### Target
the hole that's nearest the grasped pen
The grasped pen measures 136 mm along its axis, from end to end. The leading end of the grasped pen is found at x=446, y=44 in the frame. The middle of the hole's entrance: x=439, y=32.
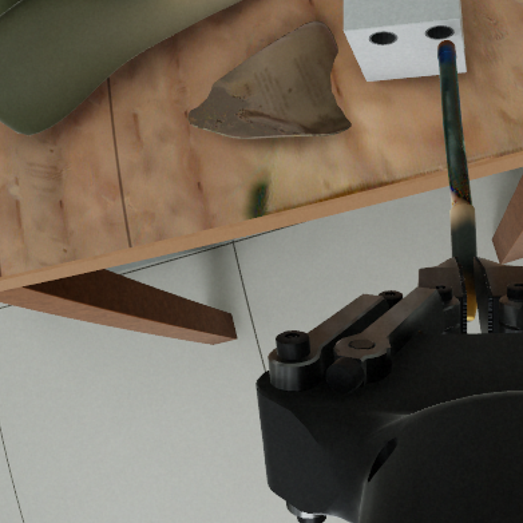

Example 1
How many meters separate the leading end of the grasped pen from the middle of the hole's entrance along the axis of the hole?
0.0076 m

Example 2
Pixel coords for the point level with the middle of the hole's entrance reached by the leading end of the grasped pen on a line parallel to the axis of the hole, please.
x=445, y=30

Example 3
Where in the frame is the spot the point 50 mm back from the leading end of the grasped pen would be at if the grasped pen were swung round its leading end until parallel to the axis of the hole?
x=453, y=145

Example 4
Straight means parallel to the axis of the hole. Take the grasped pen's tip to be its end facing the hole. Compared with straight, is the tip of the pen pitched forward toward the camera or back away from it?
The tip is pitched back away from the camera.

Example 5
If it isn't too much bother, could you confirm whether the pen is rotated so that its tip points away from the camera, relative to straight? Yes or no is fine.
Yes
